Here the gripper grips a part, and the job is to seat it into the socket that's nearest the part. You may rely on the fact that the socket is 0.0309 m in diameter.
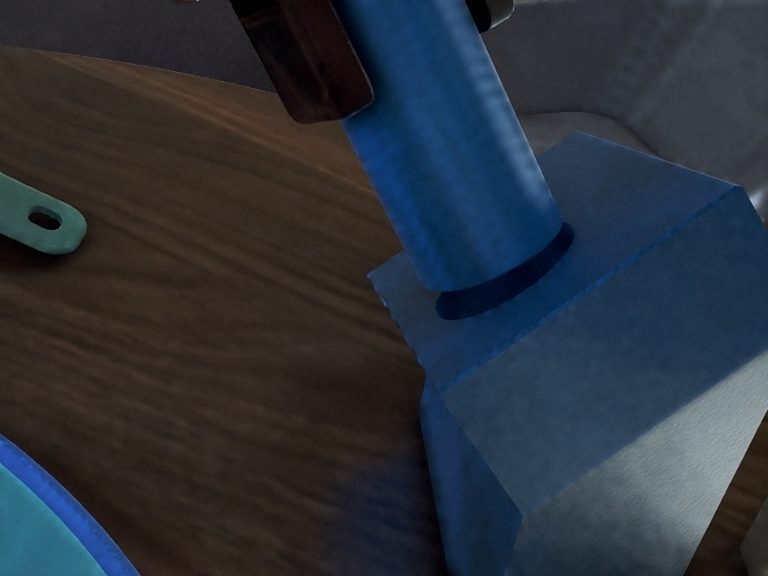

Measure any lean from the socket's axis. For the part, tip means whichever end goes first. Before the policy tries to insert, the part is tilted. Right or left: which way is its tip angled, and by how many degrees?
Left, 7 degrees

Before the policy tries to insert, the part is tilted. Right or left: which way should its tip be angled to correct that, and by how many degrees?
Right, 7 degrees

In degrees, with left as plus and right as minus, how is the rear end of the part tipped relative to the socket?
-7°
